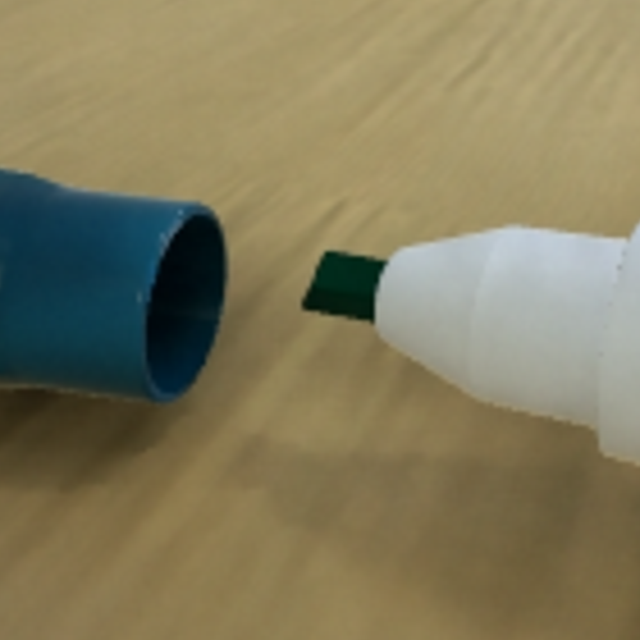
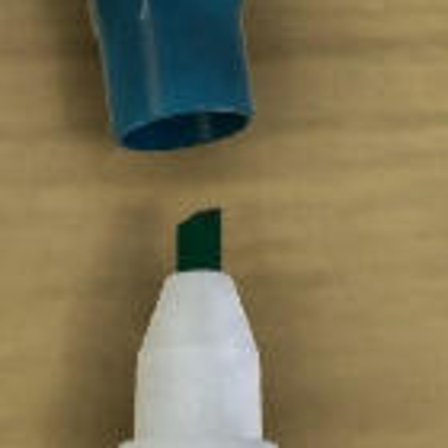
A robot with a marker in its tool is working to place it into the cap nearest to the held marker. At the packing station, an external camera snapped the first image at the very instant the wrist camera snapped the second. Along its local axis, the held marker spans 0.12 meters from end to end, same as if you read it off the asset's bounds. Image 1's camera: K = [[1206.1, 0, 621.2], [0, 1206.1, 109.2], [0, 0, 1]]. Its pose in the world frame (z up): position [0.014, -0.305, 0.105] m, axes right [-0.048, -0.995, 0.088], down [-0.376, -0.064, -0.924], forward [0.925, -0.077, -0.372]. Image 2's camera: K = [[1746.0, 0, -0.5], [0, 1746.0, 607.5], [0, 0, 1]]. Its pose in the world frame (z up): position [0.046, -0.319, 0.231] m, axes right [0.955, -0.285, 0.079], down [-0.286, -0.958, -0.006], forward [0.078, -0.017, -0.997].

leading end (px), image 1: [300, 282]
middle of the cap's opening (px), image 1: [187, 302]
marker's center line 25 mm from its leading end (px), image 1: [637, 342]
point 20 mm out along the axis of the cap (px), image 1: [456, 336]
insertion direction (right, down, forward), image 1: [-0.99, -0.11, 0.07]
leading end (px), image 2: [203, 205]
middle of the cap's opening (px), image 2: [184, 131]
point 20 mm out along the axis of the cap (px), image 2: [210, 325]
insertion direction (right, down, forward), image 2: [-0.13, -0.99, 0.01]
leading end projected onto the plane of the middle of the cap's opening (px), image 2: [192, 122]
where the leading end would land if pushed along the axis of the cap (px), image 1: [187, 268]
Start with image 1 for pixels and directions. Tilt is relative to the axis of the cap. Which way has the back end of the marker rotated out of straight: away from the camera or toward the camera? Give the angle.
Toward the camera, 8.5°
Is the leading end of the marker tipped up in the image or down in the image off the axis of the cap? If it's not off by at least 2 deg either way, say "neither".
up
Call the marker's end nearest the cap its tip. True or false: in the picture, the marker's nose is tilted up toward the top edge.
True
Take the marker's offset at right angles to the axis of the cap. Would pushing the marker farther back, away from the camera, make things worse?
No
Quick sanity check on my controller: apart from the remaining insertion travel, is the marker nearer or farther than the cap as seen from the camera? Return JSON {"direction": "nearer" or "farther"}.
{"direction": "nearer"}
